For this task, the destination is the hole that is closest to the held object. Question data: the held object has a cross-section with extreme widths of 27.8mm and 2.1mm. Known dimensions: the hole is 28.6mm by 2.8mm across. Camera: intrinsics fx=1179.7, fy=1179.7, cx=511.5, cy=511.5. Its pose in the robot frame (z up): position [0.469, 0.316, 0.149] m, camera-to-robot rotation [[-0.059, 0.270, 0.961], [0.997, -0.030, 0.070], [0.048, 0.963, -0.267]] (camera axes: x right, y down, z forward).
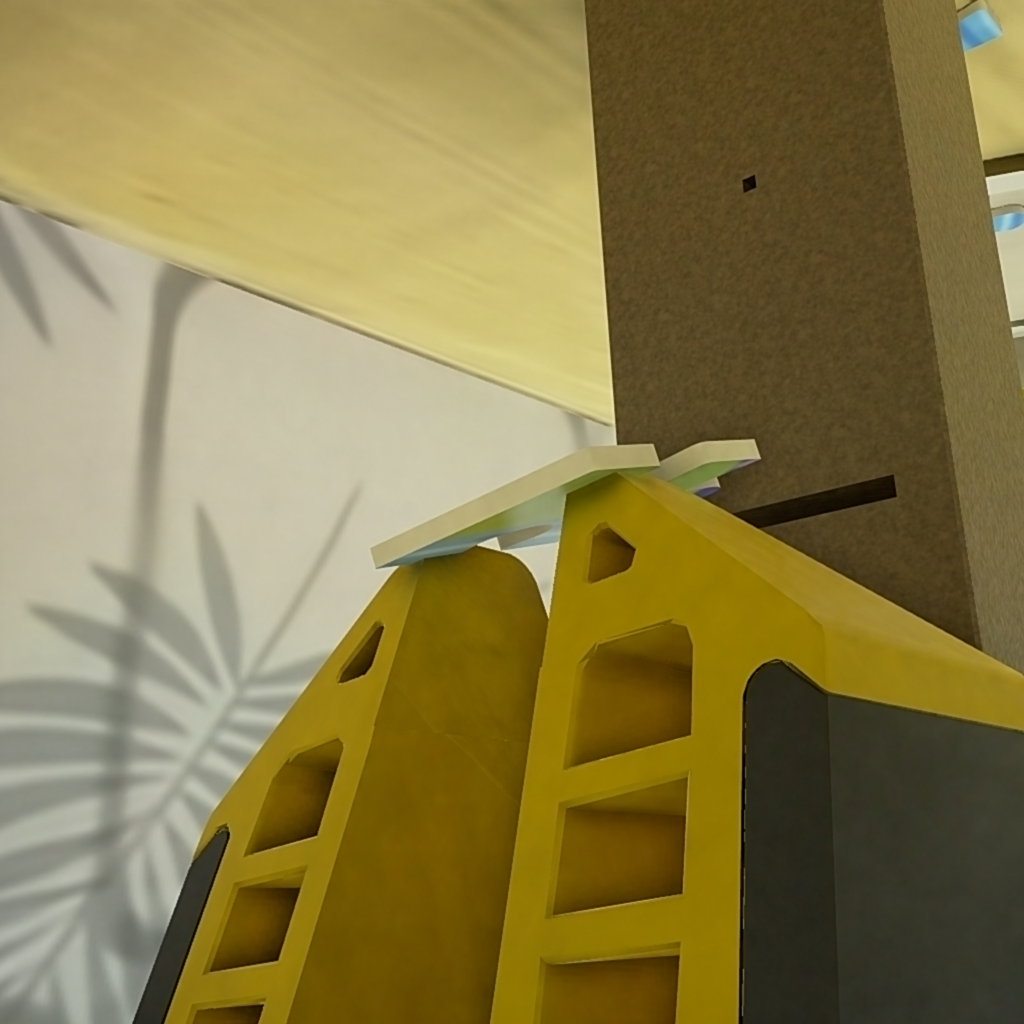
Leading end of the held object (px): [699, 489]
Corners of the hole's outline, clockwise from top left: [688, 523], [893, 474], [896, 497], [690, 544]
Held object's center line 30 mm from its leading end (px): [539, 505]
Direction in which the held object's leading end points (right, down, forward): [0.63, -0.07, 0.77]
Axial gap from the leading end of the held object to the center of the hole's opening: 17 mm
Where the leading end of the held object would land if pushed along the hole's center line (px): [774, 514]
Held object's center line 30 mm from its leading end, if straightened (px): [529, 431]
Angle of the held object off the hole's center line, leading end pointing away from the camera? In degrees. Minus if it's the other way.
6.8
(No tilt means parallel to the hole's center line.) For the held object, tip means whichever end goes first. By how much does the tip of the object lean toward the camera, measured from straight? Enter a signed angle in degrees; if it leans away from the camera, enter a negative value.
-6.8°
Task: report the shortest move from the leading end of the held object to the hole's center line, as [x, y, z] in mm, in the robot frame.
[-1.2, 1.2, 0.0]
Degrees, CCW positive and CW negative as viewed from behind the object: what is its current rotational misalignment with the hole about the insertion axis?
6.6°
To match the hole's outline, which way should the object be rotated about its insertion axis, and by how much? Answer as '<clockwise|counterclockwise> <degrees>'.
clockwise 6.6
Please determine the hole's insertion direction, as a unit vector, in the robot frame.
[0.71, 0.71, 0.00]
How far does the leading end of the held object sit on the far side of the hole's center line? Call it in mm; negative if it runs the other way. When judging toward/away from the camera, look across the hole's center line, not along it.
1
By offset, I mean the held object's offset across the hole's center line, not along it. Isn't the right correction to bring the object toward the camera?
Yes
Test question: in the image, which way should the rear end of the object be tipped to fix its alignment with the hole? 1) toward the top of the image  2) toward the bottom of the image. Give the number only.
1
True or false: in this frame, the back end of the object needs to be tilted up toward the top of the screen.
True
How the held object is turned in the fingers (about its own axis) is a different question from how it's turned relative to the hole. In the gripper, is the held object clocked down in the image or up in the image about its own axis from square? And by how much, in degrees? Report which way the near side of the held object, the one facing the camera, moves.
Down, 1.0°
